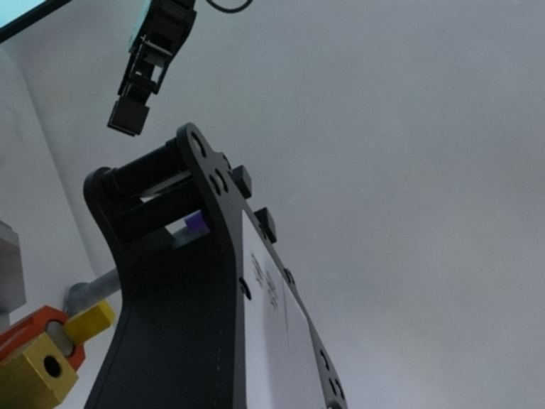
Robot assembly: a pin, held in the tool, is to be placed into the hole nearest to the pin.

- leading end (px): (70, 307)
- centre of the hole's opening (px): (53, 366)
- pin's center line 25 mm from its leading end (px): (130, 271)
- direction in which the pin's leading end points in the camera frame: [-0.85, 0.51, -0.13]
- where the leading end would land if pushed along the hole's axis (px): (20, 337)
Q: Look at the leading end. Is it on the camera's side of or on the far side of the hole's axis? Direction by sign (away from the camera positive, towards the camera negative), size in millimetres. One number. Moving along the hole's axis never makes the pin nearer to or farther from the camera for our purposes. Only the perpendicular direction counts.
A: -8.0
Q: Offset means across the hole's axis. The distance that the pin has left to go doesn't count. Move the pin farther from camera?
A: Yes
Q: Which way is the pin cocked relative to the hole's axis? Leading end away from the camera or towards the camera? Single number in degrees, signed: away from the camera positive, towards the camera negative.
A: -7
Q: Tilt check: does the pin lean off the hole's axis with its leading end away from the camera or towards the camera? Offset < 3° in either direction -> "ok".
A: towards
